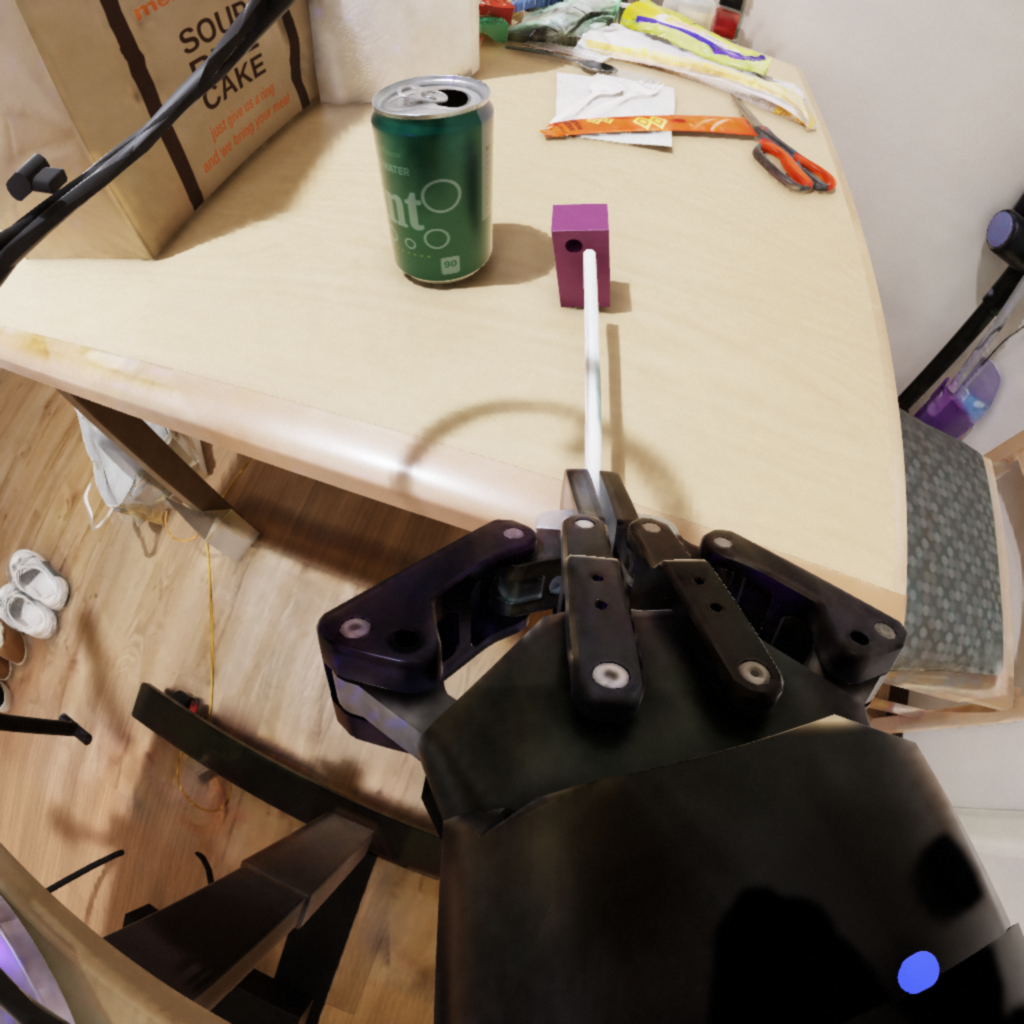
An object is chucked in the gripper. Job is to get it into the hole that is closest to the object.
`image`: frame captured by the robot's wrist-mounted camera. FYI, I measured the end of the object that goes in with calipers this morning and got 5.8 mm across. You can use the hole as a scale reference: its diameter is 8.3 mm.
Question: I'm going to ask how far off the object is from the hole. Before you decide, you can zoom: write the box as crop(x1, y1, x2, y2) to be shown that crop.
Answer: crop(550, 190, 660, 300)
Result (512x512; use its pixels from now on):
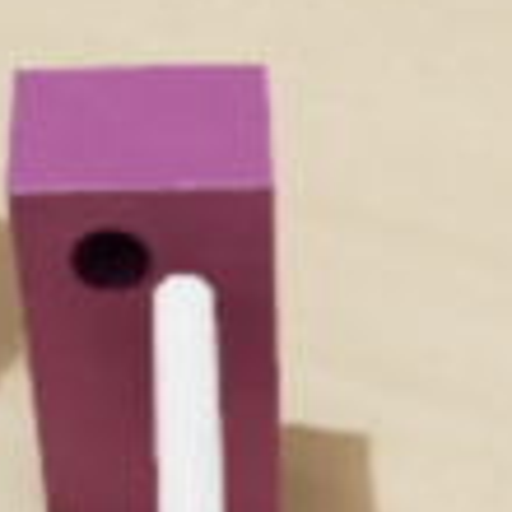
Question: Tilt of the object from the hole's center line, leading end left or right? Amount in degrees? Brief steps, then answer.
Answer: Leading end at (183, 298)
20 mm back along its center line: (189, 429)
If it were straight, that would be at (184, 430)
The difference has a component of 4.9 px right
At about 10.84 px/mm, that's 4.9 / 10.84 = 0.5 mm
Its rear end leans asin(0.5 / 20) = 1° that way, so its leading end points left
Final answer: Left, 1 degree
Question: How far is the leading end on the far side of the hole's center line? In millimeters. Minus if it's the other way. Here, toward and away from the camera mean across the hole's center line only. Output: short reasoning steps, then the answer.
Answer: Leading end at (183, 298), hole at (110, 260)
Gap along the axis ≈ 10.8 mm
Pushed straight in, it lands at (183, 233)
Its miss has a component of 29.7 px towards the camera
Scale that way ≈ 7.5 px/mm
Offset = 29.7 / 7.5 = 4.0 mm
Final answer: -4.0
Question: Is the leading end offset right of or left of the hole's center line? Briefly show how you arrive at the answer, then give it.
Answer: Leading end at (183, 298), hole at (110, 260)
Gap along the axis ≈ 10.8 mm
Pushed straight in, it lands at (183, 233)
Its miss has a component of 72.1 px right
Scale that way ≈ 9.9 px/mm
Offset = 72.1 / 9.9 = 7.3 mm
Final answer: Right
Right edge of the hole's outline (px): (151, 262)
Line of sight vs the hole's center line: 38 degrees
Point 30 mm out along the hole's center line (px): (105, 452)
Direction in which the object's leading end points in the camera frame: [0.07, -0.92, 0.38]
